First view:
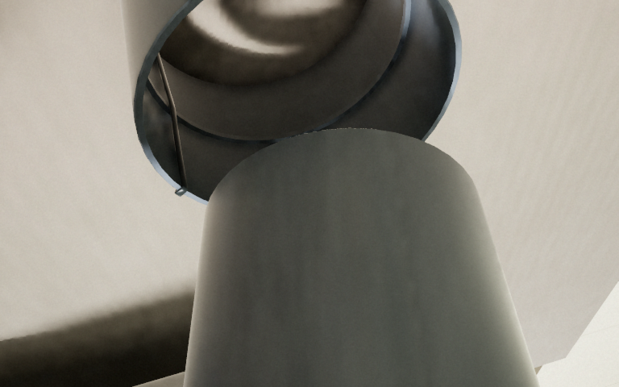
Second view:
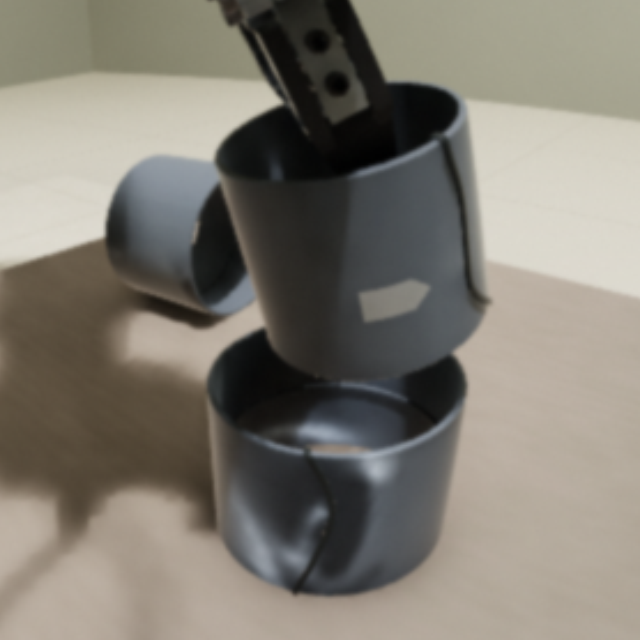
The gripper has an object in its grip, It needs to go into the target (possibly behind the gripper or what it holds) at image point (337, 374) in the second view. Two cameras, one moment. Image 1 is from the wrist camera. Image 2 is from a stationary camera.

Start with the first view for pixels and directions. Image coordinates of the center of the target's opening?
(306, 108)

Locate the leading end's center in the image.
(342, 229)

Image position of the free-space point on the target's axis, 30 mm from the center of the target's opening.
(340, 189)

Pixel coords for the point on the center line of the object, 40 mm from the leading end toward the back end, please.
(355, 376)

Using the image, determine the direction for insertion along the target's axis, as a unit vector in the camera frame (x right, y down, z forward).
[-0.27, -0.74, 0.62]

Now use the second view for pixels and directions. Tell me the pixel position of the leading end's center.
(379, 308)

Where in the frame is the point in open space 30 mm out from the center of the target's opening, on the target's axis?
(339, 296)

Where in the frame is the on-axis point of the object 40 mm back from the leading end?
(356, 193)

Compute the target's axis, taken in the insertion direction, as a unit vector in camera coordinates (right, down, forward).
[0.07, 0.95, 0.29]

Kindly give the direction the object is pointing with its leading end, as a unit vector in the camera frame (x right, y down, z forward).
[0.29, 0.88, 0.38]

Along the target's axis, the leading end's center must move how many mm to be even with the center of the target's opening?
30 mm

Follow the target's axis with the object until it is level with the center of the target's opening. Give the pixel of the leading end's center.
(374, 390)

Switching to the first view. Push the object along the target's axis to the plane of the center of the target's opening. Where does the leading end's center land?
(310, 147)

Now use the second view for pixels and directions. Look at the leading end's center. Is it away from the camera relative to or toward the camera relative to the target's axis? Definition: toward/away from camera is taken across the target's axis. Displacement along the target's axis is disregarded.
toward

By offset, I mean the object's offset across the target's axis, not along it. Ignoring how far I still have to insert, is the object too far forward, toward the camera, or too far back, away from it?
It's too far forward.

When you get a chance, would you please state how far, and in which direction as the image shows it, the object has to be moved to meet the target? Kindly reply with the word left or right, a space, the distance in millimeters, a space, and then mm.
left 13 mm

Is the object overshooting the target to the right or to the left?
right

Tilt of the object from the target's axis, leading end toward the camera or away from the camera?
away

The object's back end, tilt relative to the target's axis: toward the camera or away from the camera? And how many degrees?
toward, 9.2°

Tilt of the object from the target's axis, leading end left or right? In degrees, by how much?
right, 11.1°

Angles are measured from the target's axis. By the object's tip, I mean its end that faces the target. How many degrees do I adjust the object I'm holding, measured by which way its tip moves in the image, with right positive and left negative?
-11.1°

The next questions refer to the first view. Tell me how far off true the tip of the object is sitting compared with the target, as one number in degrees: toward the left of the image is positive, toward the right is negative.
-12.6°

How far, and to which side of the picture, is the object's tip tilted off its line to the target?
12.6° to the right
